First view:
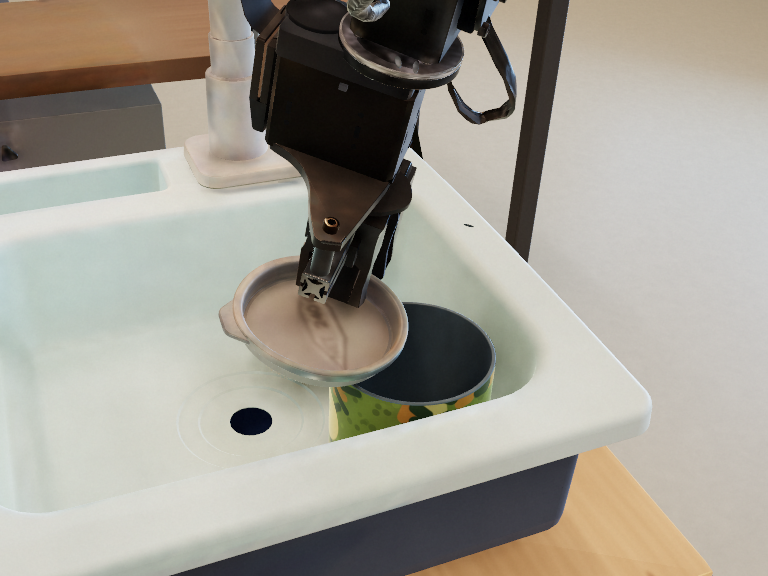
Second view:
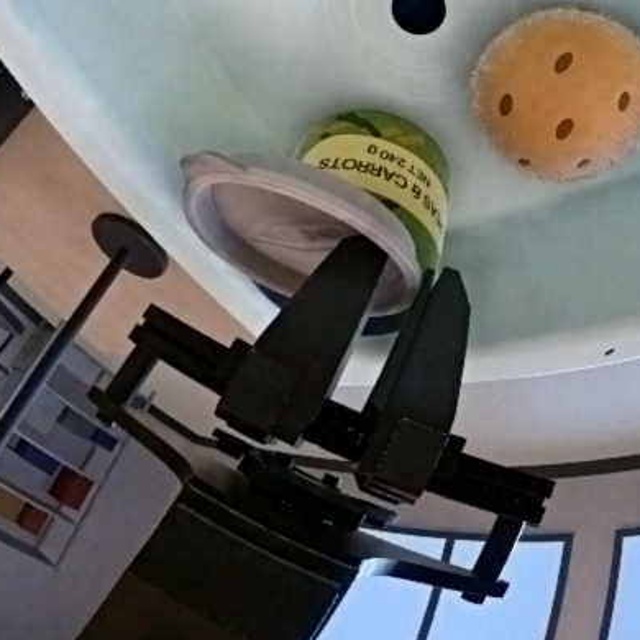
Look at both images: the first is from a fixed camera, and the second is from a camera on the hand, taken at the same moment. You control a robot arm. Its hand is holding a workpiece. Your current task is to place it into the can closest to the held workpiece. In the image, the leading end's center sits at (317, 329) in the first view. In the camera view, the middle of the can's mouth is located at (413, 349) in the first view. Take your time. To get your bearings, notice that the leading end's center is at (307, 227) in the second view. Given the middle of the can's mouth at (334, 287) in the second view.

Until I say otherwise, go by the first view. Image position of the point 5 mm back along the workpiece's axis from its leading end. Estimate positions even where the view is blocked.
(320, 319)

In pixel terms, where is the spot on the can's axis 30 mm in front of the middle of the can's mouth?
(418, 283)

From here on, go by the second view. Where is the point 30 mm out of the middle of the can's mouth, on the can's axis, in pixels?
(304, 367)

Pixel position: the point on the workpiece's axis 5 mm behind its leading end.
(300, 243)

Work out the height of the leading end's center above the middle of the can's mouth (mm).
7

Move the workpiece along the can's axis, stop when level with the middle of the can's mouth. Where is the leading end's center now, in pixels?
(316, 207)

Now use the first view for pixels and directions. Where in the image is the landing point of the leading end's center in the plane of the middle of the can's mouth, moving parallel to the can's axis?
(317, 344)

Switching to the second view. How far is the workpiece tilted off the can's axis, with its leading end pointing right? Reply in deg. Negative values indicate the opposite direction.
+2

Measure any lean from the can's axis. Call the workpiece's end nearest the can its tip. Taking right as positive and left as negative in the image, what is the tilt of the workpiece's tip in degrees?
2°

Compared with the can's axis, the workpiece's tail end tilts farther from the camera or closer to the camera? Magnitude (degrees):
13° farther

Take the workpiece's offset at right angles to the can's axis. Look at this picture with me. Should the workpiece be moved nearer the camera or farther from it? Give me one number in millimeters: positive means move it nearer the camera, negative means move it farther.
-34 mm

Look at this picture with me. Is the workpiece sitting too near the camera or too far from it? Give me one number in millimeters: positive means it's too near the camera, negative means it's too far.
+34 mm
